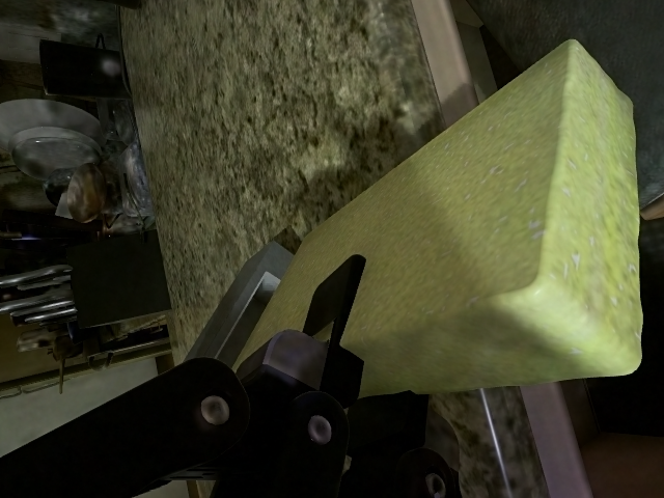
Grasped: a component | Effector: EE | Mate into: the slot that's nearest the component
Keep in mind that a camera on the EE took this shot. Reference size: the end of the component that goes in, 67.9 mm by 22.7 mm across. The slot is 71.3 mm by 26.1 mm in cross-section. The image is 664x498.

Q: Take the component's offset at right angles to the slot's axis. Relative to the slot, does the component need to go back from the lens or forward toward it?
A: Back from the lens, 32.0 mm.
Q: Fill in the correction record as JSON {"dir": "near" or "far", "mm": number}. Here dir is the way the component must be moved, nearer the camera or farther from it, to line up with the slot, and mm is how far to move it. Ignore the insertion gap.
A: {"dir": "far", "mm": 32.0}
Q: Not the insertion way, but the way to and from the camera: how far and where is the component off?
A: 32.0 mm too close to the camera
